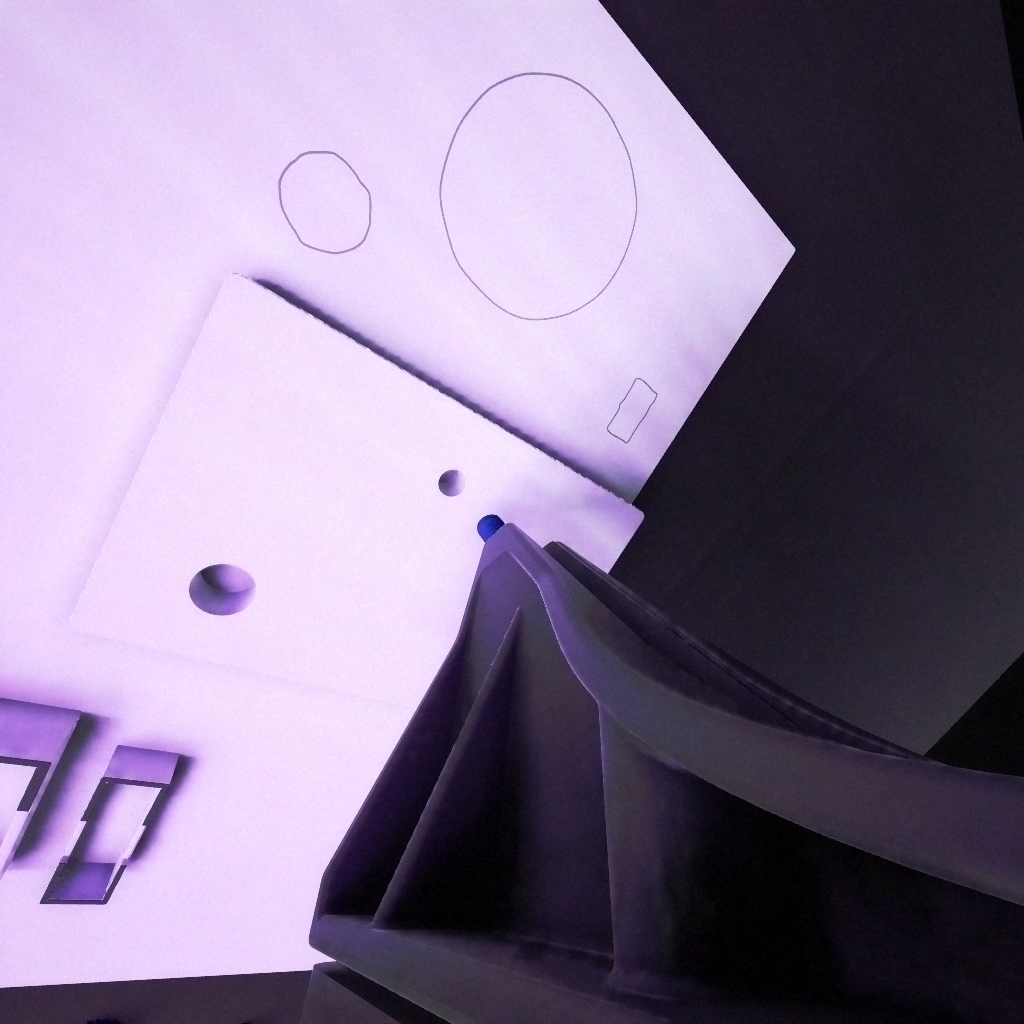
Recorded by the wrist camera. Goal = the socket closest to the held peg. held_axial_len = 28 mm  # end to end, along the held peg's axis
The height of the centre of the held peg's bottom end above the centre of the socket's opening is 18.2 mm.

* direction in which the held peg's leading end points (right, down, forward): [-0.35, -0.37, 0.86]
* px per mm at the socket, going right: 3.1
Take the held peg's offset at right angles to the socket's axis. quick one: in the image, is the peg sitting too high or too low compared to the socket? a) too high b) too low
b
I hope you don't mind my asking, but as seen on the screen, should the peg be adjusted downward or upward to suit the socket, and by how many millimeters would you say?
Upward, 8.1 mm
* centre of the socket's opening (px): (452, 483)
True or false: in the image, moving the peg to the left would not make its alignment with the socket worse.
True
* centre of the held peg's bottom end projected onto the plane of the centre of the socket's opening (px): (472, 504)
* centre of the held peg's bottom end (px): (489, 525)
